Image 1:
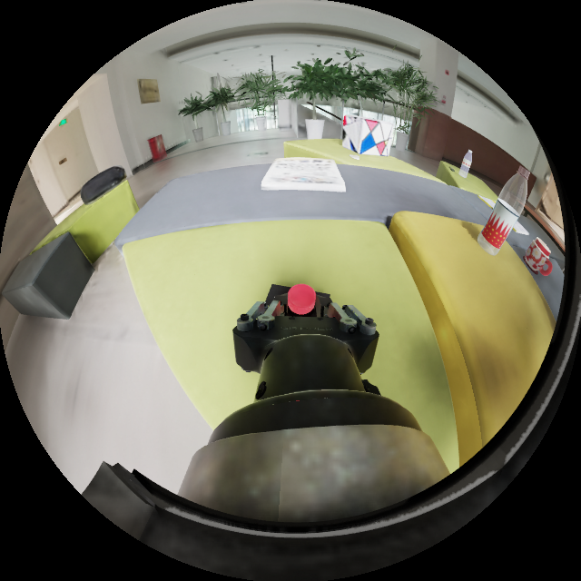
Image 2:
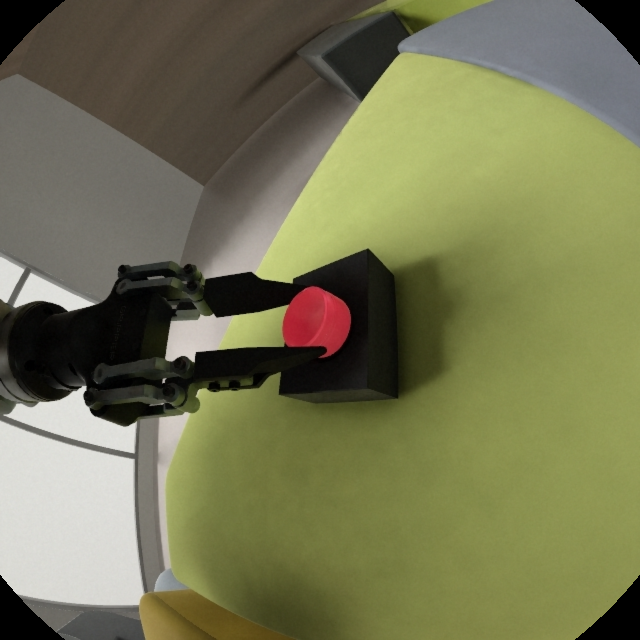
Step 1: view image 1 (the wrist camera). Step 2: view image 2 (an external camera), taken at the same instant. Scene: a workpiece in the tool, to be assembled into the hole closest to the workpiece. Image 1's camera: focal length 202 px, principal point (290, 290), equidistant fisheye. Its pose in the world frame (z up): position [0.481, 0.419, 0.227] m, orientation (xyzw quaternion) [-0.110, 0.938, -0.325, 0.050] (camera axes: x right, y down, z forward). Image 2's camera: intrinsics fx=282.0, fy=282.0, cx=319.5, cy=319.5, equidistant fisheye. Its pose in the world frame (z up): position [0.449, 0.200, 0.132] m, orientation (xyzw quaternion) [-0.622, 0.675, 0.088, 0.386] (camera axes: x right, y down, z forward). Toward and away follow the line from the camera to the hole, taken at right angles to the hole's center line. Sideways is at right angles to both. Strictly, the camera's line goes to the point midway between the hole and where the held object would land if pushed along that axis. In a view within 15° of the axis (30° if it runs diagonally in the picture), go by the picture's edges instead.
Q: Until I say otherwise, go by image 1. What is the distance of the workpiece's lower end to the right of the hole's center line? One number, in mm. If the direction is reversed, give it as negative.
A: 0.8

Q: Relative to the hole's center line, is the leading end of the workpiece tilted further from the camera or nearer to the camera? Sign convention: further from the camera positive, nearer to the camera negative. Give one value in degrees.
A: 5

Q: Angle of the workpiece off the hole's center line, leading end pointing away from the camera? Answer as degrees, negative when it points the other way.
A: 5

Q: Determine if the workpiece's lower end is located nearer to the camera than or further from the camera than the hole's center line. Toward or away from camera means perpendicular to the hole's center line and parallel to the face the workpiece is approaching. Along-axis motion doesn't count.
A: further

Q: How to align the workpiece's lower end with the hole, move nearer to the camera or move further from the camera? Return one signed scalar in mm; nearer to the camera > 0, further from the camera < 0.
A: 3.1

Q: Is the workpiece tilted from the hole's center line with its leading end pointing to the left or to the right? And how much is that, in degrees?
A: 1° left
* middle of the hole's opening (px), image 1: (300, 306)
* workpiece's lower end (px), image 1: (301, 303)
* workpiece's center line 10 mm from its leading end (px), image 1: (301, 298)
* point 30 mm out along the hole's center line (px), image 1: (301, 290)
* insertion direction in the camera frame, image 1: [0.02, 0.62, 0.78]
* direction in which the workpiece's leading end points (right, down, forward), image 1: [0.02, 0.55, 0.84]
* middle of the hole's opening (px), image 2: (325, 330)
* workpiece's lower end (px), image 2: (328, 328)
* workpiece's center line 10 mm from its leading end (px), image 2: (314, 322)
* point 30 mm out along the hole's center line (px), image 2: (284, 307)
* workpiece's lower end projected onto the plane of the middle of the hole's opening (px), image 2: (330, 329)
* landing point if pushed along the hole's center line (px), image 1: (301, 303)
